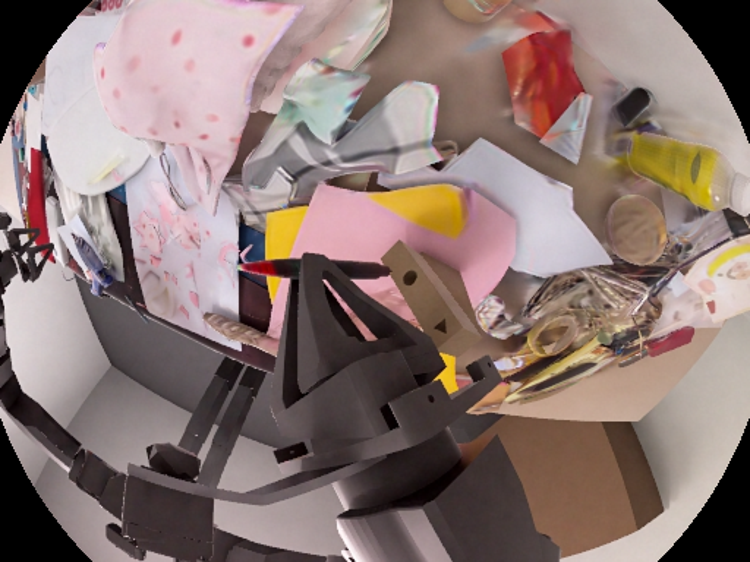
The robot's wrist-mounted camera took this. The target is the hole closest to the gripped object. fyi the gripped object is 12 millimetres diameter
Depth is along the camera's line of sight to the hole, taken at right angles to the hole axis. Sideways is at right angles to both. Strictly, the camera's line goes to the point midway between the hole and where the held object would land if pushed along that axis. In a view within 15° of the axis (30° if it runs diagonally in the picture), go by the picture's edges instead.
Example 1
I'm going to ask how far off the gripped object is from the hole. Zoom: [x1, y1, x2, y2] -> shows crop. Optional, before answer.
[300, 200, 450, 350]
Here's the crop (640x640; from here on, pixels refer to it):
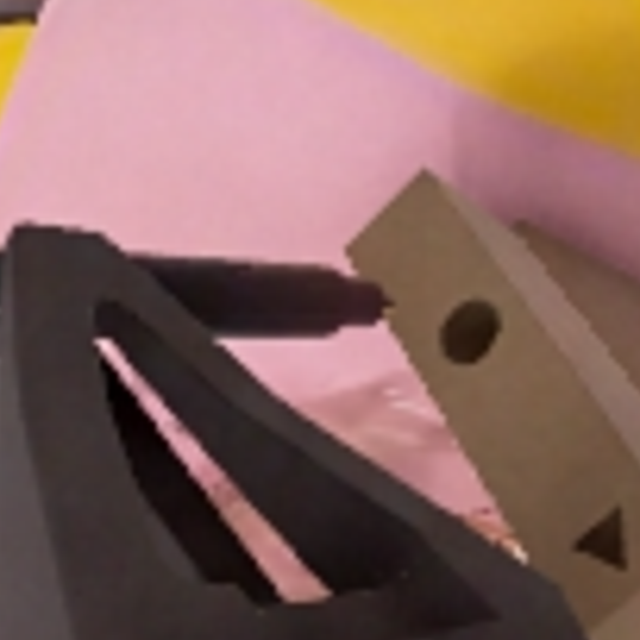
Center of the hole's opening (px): [469, 331]
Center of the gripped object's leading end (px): [391, 303]
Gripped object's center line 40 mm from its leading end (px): [226, 298]
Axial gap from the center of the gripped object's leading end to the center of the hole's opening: 22 mm
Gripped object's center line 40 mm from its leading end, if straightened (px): [229, 207]
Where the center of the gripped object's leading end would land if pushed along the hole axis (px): [464, 347]
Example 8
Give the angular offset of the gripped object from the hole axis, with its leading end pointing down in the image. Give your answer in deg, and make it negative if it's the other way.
-17
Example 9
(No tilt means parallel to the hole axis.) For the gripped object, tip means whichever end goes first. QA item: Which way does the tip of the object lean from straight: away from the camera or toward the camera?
The tip leans 12° away from the camera.
